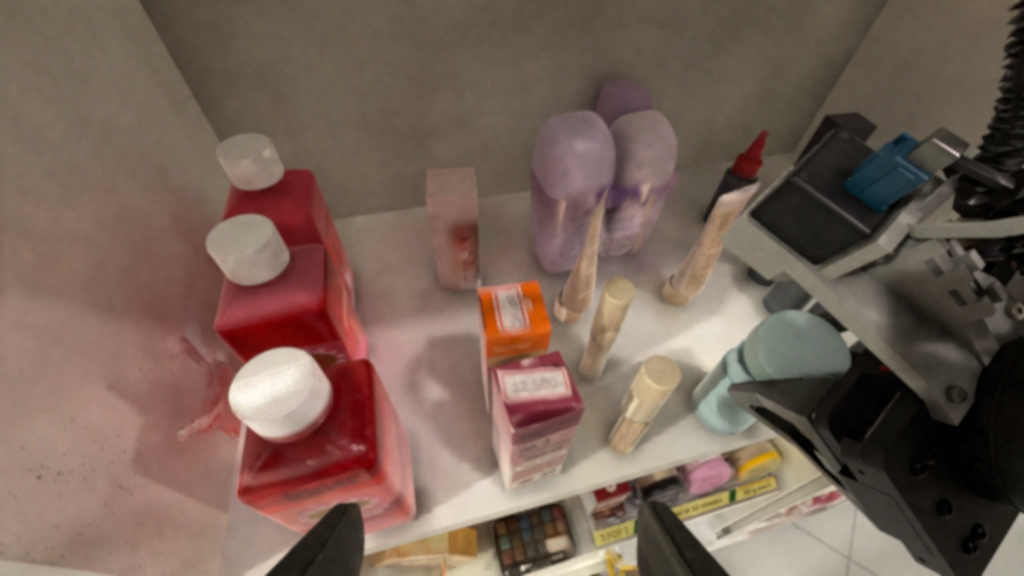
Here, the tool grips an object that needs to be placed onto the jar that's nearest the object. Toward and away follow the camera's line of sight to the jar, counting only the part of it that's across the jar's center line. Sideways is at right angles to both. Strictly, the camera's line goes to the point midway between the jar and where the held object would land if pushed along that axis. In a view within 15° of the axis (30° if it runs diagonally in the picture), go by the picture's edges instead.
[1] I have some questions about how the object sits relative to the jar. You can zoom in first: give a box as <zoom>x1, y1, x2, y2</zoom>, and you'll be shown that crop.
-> <zoom>650, 310, 850, 510</zoom>
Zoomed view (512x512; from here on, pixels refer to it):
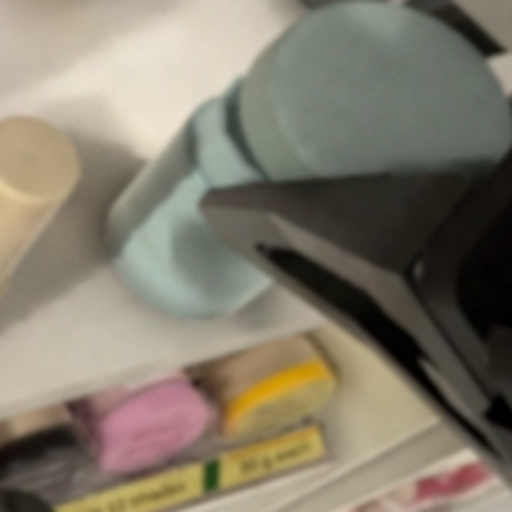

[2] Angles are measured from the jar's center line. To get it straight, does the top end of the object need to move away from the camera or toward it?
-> Away

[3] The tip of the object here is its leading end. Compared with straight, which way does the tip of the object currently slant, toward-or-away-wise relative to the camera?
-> Away from the camera

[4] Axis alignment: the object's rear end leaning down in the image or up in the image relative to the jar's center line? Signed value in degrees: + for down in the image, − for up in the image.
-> 6

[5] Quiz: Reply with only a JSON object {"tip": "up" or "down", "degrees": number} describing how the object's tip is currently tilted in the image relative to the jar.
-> {"tip": "up", "degrees": 6}

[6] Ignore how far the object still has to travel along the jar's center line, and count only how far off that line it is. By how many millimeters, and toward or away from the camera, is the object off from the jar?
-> 20.8 mm toward the camera.

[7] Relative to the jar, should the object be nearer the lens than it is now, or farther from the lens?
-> Farther

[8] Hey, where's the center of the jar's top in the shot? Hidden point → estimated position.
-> [296, 135]

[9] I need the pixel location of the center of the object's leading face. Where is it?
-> [350, 124]

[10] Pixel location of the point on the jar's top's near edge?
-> [252, 176]

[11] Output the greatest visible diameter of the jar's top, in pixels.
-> 176

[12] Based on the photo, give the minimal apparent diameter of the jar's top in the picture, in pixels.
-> 113

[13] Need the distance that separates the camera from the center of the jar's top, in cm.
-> 29.7 cm

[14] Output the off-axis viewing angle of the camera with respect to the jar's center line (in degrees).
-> 43

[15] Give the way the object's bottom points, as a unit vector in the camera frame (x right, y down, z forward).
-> [0.11, 0.43, 0.90]

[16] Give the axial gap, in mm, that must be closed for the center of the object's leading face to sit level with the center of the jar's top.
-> 34.3 mm

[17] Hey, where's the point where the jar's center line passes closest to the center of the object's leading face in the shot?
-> [378, 54]

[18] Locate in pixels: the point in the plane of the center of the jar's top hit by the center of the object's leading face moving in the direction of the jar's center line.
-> [267, 201]

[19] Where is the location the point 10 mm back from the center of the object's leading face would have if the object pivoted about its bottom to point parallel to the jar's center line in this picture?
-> [378, 99]
